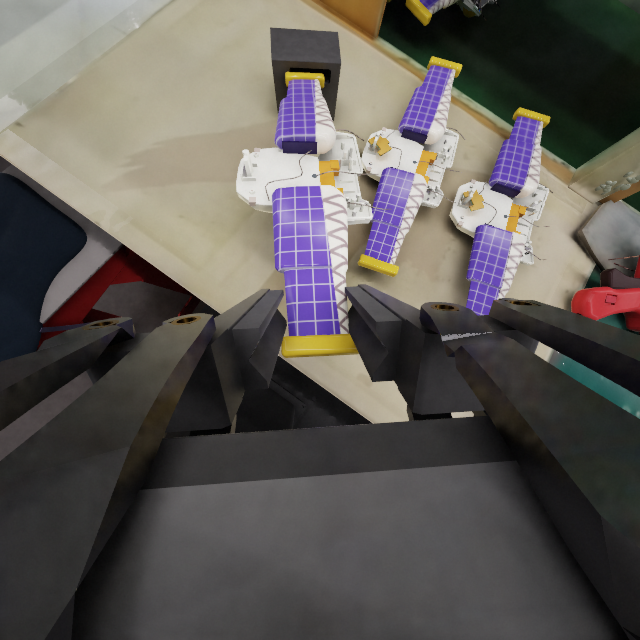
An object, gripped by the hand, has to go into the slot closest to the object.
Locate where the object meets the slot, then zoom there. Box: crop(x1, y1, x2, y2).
crop(190, 60, 410, 280)
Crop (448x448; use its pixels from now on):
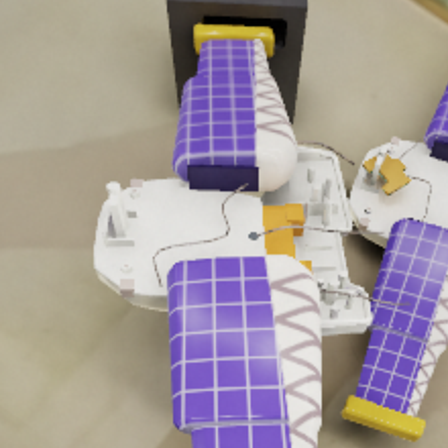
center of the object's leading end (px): [233, 36]
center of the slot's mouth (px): [244, 32]
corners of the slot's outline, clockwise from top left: [201, 15], [287, 19], [284, 49], [203, 46]
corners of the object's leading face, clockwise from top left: [193, 22], [273, 26], [271, 50], [195, 46]
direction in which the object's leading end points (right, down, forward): [-0.06, -0.93, 0.37]
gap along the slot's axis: 1.8 mm
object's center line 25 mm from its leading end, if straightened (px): [236, 76]
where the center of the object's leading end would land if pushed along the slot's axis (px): [233, 33]
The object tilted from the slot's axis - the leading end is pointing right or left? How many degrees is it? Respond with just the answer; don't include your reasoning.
0.0°
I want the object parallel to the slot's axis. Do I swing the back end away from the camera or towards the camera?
away
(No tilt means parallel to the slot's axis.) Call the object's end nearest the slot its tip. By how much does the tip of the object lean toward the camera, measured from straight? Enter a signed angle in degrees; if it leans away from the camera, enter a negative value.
-13.4°
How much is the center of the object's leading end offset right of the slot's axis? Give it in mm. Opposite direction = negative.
-5.8
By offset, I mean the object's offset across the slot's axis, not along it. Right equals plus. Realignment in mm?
5.8 mm
